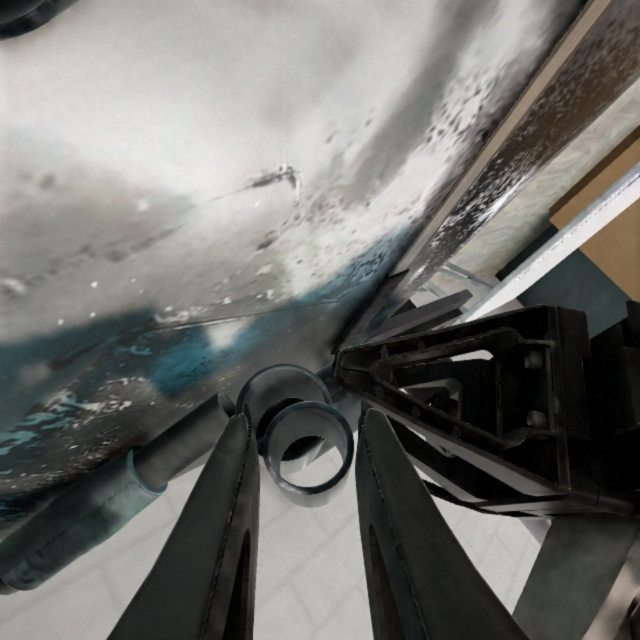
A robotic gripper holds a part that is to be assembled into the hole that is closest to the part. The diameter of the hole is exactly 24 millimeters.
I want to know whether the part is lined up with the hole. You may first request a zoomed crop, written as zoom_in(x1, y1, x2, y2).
zoom_in(160, 300, 490, 630)
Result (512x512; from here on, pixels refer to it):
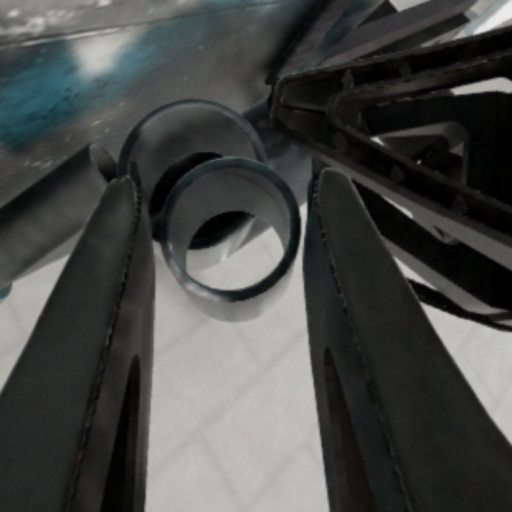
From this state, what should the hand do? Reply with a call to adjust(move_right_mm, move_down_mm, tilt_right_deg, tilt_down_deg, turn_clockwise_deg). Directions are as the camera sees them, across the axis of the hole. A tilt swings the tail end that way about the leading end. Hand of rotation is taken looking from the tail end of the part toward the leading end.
adjust(-7.7, -16.1, 5, 6, 0)
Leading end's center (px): [235, 260]
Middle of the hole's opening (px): [192, 170]
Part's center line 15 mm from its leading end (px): [232, 240]
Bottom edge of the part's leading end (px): [234, 323]
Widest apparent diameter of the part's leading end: 121 px
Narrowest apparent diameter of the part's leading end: 114 px
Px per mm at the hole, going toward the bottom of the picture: 5.4
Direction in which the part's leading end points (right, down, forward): [0.01, 0.51, 0.86]
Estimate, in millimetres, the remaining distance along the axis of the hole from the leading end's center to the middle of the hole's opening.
Unclear when looking along the axis: about 0 to 12 mm. A look from the side would help.
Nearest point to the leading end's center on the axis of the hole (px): [192, 163]
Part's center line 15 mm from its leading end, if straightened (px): [240, 250]
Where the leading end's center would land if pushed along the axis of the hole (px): [233, 263]
